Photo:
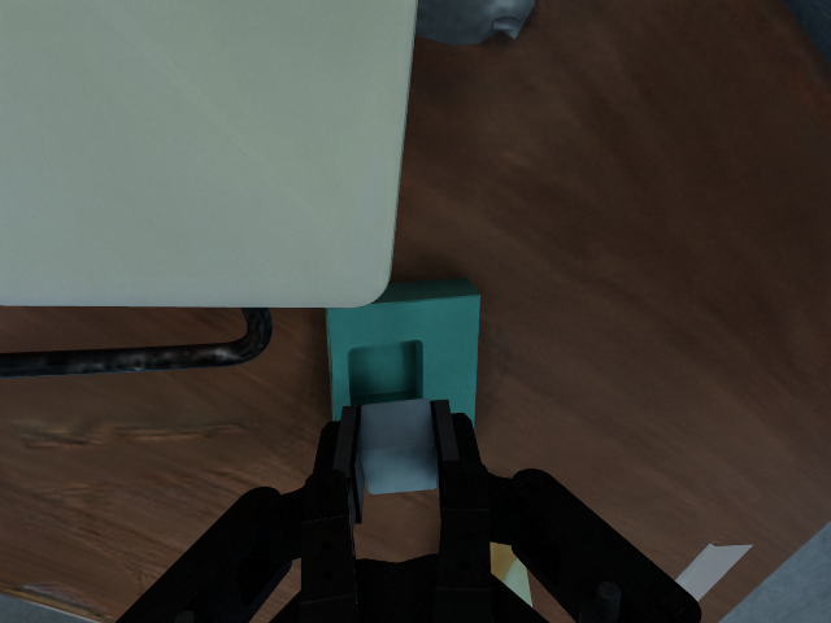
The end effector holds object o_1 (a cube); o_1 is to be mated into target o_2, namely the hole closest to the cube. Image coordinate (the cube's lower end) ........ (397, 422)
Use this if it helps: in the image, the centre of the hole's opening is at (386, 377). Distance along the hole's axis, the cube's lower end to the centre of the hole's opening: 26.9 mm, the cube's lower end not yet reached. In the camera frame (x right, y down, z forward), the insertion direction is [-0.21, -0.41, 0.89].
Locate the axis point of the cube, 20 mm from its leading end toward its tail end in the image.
(398, 468)

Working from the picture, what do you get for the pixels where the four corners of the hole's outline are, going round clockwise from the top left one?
(347, 346), (423, 339), (422, 406), (350, 414)

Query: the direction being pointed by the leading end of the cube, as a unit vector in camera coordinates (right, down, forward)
[-0.05, -0.64, 0.76]

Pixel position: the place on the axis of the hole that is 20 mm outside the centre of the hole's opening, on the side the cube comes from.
(395, 405)

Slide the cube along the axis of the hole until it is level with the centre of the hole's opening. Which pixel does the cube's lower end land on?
(385, 384)

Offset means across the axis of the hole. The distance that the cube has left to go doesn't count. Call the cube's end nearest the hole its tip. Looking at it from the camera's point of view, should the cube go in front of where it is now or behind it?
front

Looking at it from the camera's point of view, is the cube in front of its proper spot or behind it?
behind

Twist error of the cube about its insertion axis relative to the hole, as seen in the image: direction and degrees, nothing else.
counterclockwise 5°

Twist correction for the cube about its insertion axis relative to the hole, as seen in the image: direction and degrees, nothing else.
clockwise 5°

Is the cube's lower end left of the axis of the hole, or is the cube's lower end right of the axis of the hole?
left

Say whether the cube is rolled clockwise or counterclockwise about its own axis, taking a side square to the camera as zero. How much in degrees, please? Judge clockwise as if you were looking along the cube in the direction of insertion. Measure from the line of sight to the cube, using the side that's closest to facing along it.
counterclockwise, 4°

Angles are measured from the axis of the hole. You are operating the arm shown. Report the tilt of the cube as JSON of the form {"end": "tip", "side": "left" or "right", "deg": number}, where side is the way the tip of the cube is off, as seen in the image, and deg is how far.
{"end": "tip", "side": "right", "deg": 12}

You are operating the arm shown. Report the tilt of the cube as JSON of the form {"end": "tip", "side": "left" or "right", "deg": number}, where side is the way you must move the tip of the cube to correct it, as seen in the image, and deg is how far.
{"end": "tip", "side": "left", "deg": 12}

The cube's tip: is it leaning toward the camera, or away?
toward

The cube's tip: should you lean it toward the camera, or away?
away
